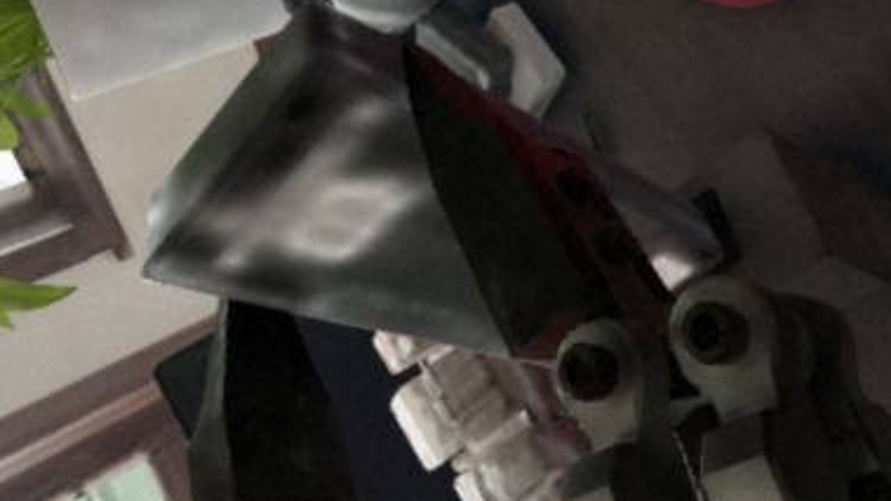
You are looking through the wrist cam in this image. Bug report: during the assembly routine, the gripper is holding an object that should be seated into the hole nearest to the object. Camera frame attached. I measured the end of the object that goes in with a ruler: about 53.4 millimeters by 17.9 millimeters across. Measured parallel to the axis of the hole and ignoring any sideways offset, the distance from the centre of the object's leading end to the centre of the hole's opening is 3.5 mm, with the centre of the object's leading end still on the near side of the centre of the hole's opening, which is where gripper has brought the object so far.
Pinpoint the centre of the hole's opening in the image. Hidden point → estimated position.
(644, 277)
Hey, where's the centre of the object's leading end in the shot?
(637, 291)
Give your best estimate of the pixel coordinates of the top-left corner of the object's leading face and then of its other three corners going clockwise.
(558, 316), (698, 205), (731, 260), (579, 373)
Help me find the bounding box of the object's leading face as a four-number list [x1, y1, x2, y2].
[558, 205, 731, 373]
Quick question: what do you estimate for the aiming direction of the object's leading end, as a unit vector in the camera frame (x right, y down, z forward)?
[0.68, 0.36, 0.64]
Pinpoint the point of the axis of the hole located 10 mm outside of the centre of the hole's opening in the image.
(618, 269)
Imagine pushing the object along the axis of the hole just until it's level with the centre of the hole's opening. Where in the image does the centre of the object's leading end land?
(646, 293)
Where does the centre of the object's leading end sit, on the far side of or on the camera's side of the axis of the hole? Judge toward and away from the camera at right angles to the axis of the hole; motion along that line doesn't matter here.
camera's side
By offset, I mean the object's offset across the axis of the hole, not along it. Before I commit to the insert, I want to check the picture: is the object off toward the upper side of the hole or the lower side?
It's off toward the lower side in the picture.
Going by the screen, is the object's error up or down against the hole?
The error is down on the screen.
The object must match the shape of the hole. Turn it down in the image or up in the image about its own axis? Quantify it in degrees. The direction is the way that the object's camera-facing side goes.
down, 7 deg
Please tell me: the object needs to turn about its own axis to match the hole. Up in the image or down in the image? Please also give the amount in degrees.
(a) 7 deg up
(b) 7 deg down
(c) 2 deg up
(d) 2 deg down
b
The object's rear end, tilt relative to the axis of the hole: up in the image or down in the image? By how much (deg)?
up, 1 deg
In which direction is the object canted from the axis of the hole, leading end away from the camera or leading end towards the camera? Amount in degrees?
away, 6 deg
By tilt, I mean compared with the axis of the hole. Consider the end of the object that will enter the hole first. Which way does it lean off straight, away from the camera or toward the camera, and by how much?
Away from the camera, 6°
